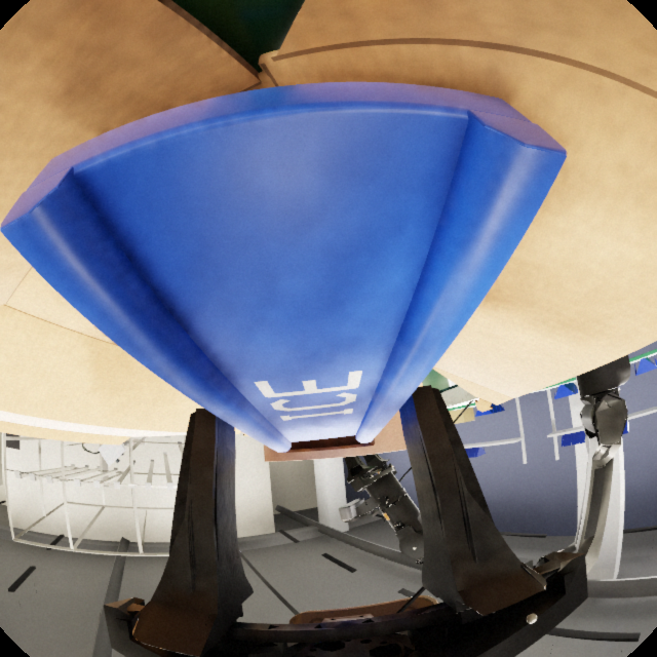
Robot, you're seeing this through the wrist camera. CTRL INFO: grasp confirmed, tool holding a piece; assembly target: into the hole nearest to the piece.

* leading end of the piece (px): (323, 437)
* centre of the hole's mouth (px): (327, 438)
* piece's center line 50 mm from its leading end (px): (319, 422)
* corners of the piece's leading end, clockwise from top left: (275, 430), (368, 420), (372, 442), (276, 452)
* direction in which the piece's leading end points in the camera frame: [0.02, 0.48, 0.88]
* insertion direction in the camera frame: [-0.01, 0.33, 0.94]
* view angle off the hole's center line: 1°
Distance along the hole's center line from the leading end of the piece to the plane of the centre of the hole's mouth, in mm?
Unclear from nearly end-on: about 0 to 13 mm. A side view would help.
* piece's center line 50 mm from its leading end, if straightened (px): (322, 438)
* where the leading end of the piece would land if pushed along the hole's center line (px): (323, 436)
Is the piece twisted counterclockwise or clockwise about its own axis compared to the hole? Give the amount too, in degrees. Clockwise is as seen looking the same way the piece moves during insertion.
counterclockwise, 2°
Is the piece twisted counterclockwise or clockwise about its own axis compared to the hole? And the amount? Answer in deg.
counterclockwise, 2°
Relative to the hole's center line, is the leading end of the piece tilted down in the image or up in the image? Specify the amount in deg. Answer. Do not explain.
down, 9°
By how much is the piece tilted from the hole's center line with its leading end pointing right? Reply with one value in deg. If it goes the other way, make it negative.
2
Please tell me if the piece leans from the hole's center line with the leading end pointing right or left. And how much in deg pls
right, 2°
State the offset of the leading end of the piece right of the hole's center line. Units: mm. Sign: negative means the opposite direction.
-3
